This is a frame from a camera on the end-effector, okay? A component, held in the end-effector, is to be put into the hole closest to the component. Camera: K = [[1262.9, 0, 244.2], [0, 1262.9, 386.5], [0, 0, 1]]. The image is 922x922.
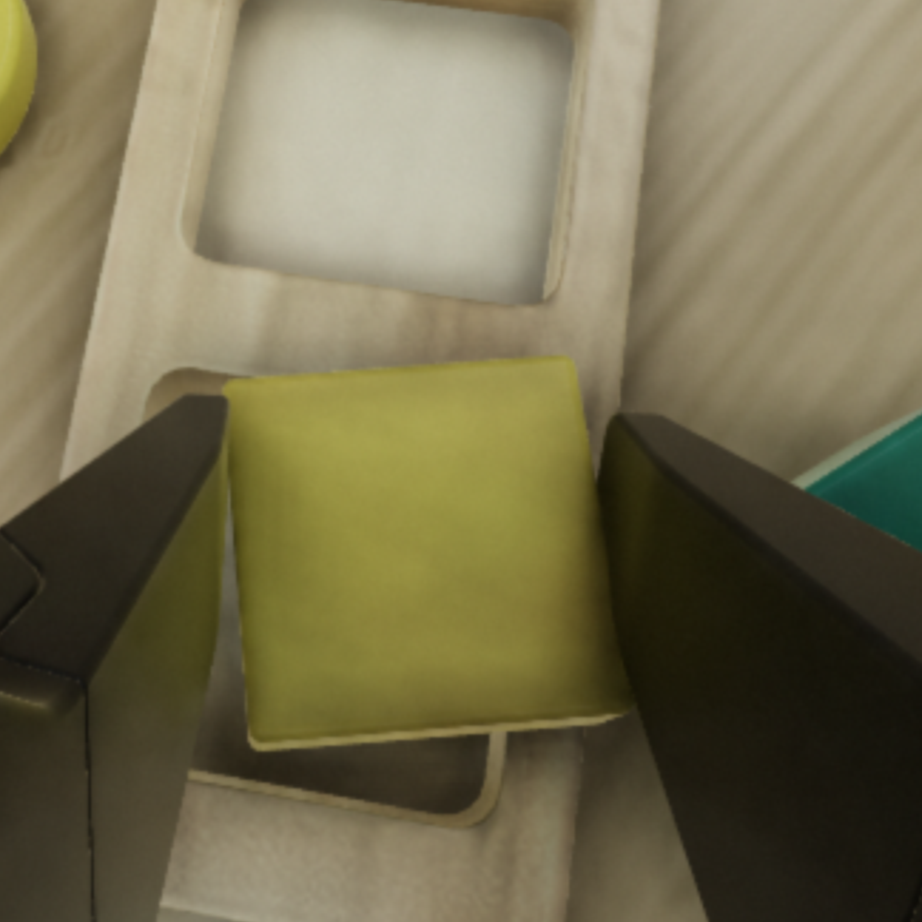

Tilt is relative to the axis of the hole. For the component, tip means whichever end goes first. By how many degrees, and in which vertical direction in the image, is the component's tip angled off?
6° down
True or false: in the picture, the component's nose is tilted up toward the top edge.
False
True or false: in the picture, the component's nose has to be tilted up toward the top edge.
True
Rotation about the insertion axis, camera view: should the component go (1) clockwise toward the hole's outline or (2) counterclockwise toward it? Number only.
1
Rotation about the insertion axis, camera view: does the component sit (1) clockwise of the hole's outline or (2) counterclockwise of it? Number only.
2
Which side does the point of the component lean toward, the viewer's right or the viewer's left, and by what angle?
The viewer's left, 3°
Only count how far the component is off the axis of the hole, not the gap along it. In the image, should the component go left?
Yes
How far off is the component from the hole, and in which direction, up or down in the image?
1.7 mm up
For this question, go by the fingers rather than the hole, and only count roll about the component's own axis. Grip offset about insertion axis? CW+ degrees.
-7°
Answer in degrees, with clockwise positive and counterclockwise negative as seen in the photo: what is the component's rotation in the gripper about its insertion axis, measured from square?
-7°
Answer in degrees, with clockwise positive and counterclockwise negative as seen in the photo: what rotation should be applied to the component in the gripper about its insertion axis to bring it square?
+7°
